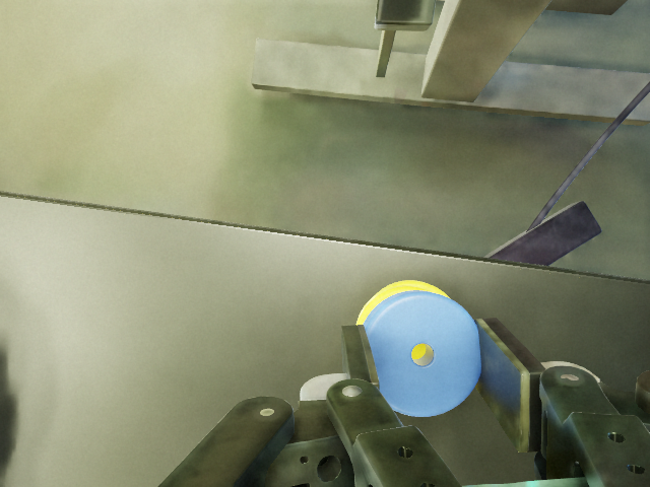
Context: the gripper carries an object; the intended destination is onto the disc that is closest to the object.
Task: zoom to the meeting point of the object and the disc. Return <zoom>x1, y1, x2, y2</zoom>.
<zoom>270, 230, 500, 460</zoom>
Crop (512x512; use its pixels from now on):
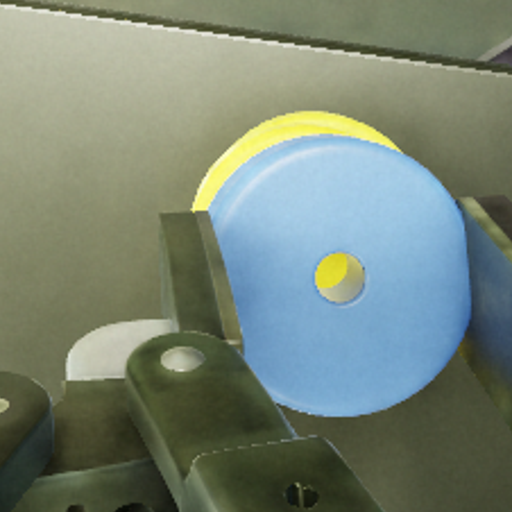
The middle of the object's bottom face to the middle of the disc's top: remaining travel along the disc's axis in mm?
Can't tell exactly from nearly end-on: about 15 to 36 mm. A side view would settle it.
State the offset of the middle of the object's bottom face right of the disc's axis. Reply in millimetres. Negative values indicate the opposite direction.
0.4
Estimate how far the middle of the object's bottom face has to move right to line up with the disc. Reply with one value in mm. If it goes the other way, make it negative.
-0.4
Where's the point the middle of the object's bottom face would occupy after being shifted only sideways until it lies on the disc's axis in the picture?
(321, 265)
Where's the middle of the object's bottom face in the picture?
(324, 264)
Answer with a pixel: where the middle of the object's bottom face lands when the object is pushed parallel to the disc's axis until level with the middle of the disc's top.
(310, 243)
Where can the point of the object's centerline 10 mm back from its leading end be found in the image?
(339, 277)
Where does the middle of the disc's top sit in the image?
(307, 244)
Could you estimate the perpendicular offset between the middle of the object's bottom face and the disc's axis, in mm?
0.4
